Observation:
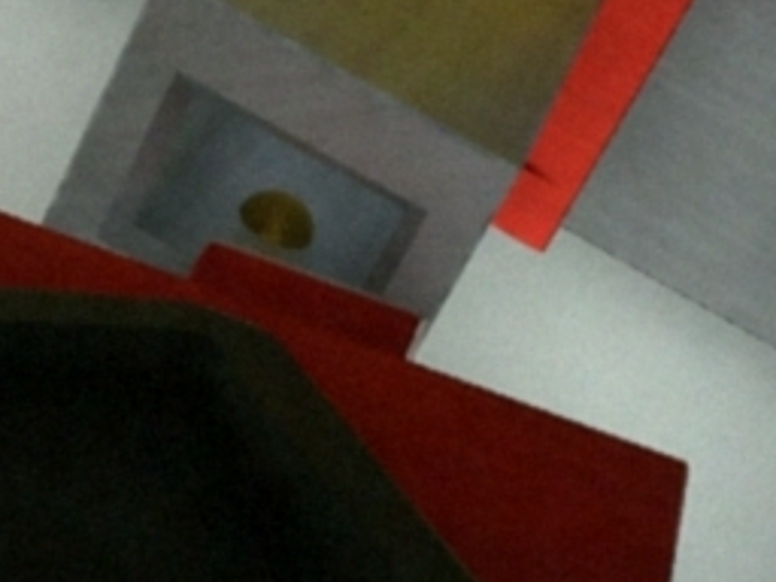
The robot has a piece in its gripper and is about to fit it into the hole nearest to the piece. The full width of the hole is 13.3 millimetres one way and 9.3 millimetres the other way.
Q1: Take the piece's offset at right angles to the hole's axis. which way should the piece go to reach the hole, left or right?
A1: left

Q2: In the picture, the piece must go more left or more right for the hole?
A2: More left

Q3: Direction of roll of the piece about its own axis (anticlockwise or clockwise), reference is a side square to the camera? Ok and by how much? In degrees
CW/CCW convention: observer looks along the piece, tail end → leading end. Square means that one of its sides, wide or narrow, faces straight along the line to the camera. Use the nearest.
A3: 14° anticlockwise

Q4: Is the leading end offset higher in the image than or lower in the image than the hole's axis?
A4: lower

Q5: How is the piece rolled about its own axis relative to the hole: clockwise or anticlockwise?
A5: anticlockwise

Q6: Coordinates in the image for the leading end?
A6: (317, 307)

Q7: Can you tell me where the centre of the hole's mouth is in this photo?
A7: (258, 225)

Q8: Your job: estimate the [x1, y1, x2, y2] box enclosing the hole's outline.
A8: [107, 83, 414, 362]

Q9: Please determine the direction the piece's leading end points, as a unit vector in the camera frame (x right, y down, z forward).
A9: [0.17, -0.30, 0.94]

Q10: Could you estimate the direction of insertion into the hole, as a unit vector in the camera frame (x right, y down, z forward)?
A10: [0.18, -0.30, 0.94]

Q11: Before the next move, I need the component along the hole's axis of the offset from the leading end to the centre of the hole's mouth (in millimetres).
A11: 1

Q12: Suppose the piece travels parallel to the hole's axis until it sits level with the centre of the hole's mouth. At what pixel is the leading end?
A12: (320, 303)
